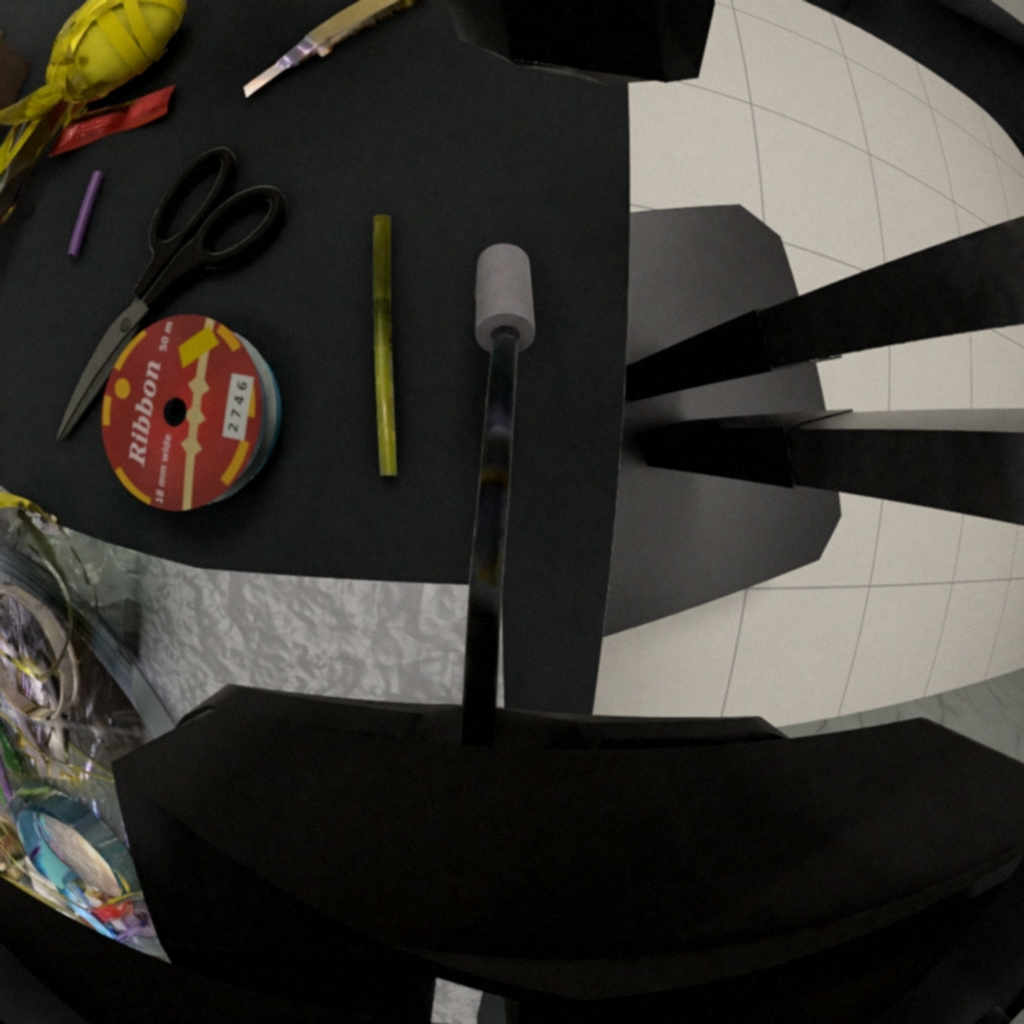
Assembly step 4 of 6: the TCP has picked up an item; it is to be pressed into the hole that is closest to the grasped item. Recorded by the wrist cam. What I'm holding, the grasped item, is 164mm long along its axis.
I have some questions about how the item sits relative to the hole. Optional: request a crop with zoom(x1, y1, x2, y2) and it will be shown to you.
zoom(460, 320, 560, 420)
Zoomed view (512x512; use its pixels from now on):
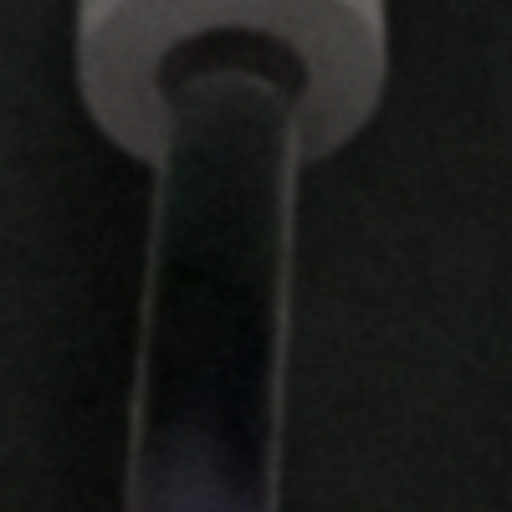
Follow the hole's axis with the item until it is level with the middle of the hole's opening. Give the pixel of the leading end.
[231, 82]
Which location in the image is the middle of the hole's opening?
[231, 76]
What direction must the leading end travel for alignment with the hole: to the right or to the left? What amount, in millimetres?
Right, 0.1 mm
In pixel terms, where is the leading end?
[231, 100]
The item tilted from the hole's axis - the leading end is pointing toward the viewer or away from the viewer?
Toward
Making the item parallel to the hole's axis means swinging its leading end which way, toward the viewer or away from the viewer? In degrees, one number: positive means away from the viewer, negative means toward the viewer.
+3
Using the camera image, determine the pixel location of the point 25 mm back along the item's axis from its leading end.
[206, 437]
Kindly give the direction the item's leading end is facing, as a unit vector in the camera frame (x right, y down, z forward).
[0.05, -0.91, 0.40]
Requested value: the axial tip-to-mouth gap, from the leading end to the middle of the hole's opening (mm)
1.6 mm
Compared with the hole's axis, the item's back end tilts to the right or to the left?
Left
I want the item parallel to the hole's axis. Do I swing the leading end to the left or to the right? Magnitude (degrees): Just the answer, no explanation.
Left, 4 degrees
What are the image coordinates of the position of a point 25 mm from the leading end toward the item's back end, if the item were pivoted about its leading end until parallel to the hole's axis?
[240, 421]
